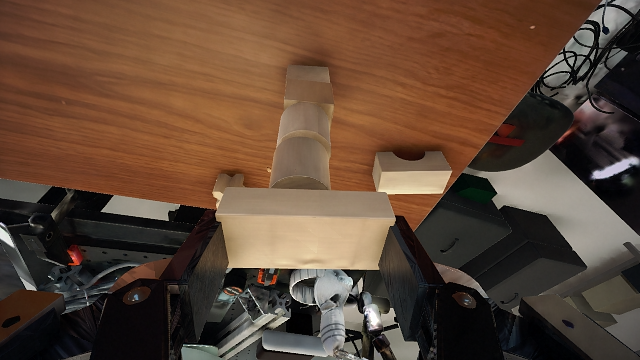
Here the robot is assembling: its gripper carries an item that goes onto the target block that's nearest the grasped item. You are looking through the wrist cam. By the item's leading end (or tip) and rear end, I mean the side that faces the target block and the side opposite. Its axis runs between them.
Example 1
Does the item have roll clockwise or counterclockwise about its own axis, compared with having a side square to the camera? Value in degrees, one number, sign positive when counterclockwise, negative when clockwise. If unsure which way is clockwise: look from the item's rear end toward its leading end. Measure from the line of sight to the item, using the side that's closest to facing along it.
-1.8

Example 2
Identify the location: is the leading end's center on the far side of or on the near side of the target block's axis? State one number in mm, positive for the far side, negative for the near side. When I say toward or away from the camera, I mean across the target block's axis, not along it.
-4.4

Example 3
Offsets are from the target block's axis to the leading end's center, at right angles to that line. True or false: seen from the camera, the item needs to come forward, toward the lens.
False

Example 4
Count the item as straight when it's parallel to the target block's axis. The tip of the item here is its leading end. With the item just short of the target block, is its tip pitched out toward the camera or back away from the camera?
Back away from the camera

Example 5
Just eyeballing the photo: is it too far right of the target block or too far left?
It's too far right.

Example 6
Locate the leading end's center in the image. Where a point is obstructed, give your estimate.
[306, 216]

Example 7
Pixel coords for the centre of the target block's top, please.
[300, 199]

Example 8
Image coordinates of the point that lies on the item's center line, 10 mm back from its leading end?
[306, 234]

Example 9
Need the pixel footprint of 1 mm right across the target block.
2.2

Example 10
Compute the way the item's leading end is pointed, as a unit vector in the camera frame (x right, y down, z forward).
[-0.03, -0.60, 0.80]

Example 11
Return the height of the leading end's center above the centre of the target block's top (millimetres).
13.2

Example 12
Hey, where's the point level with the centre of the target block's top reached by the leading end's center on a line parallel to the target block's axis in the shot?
[306, 192]

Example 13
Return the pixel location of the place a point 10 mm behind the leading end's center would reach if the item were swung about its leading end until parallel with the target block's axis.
[306, 236]

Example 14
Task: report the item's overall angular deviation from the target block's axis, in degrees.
6.4
